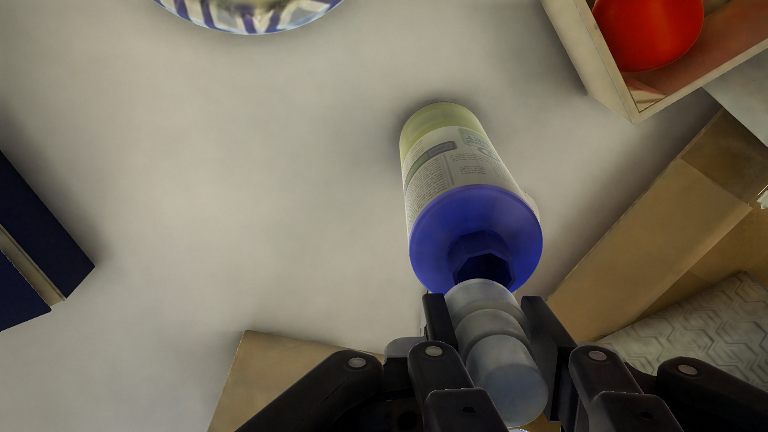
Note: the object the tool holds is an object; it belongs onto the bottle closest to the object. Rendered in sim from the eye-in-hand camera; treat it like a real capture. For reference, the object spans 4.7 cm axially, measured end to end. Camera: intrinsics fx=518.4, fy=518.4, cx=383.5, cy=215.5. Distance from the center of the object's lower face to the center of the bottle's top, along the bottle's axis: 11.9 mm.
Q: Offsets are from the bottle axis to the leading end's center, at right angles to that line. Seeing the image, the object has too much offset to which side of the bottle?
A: The left
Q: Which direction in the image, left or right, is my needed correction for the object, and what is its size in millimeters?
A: Right, 5.9 mm
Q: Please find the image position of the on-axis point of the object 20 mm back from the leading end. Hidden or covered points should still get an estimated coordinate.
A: (489, 344)
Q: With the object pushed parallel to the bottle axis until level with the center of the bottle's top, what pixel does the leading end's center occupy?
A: (471, 296)
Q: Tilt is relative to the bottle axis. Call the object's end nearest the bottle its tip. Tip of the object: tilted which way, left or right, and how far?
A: 4.1° to the left
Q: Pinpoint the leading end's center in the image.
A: (477, 317)
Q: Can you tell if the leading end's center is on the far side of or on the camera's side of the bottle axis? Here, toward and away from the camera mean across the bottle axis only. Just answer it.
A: far side
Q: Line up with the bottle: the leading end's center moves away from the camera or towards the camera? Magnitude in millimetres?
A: 6.6 mm towards
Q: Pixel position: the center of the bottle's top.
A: (484, 277)
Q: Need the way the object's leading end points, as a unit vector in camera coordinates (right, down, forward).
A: [0.00, -0.21, 0.98]
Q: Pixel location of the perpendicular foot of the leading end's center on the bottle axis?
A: (490, 297)
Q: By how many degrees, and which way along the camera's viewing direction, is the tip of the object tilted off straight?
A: 14.2° away from the camera
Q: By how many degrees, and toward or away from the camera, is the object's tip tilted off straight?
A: 14.2 degrees, away from the camera.
